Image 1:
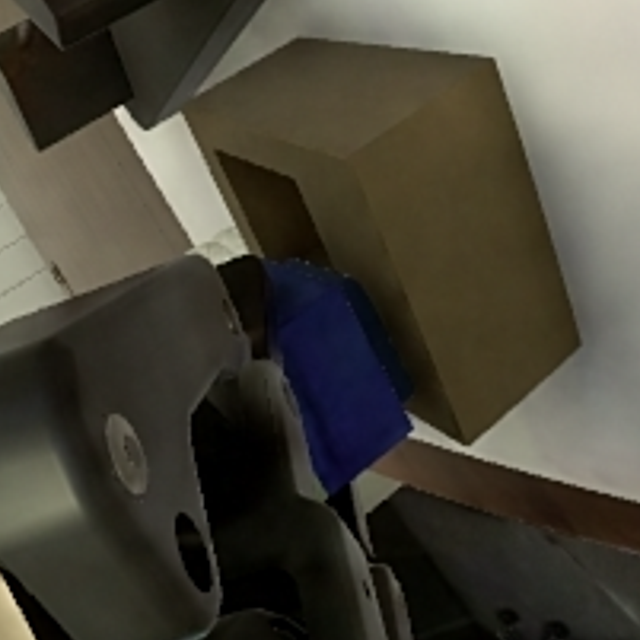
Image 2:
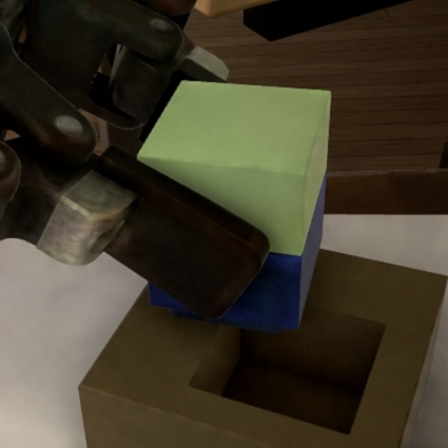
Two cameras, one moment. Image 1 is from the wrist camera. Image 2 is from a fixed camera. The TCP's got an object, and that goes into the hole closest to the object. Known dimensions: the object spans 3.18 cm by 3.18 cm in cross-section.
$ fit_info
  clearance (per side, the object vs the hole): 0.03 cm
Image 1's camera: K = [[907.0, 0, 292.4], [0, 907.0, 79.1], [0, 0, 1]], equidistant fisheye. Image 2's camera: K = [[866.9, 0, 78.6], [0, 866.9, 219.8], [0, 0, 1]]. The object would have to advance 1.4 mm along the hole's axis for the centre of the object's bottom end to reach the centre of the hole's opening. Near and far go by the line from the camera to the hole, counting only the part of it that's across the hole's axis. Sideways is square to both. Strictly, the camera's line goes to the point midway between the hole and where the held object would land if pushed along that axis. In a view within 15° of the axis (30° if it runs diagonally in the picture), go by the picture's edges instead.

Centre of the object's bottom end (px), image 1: [351, 324]
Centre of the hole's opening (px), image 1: [283, 234]
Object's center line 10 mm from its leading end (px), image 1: [309, 356]
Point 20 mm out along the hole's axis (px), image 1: [196, 291]
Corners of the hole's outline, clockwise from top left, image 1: [212, 147], [294, 178], [360, 326], [274, 277]
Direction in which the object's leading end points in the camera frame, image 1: [0.78, -0.48, 0.41]
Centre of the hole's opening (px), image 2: [289, 354]
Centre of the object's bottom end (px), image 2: [238, 287]
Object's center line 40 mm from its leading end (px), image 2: [237, 134]
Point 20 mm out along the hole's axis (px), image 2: [293, 281]
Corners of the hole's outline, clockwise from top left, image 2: [240, 288], [387, 324], [349, 435], [187, 386]
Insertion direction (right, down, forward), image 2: [0.10, 0.80, 0.59]
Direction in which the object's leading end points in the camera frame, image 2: [0.11, 0.81, 0.58]
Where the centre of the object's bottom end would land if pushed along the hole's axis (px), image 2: [238, 291]
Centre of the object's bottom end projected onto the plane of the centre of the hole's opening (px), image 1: [357, 320]

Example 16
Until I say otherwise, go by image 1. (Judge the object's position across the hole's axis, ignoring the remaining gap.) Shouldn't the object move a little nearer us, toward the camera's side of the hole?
No

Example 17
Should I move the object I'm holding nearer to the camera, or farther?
I should move it farther.

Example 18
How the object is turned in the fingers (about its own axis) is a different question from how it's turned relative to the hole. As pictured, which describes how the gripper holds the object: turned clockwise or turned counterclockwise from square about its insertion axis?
It's held turned counterclockwise from square.

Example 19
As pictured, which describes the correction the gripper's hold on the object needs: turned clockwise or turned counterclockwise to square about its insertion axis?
It needs to be turned clockwise.

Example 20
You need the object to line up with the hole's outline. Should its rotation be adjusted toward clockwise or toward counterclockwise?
It should be adjusted toward clockwise.

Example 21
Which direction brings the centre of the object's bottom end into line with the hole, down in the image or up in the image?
Up

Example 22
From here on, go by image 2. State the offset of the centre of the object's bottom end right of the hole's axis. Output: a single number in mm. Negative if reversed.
-11.3

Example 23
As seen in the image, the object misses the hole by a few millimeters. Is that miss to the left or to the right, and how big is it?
To the left, 11.3 mm

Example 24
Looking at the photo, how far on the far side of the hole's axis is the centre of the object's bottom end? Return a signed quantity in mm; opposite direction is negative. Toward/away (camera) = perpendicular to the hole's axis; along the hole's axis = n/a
+18.9

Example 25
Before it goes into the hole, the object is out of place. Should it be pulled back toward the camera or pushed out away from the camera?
Pulled back
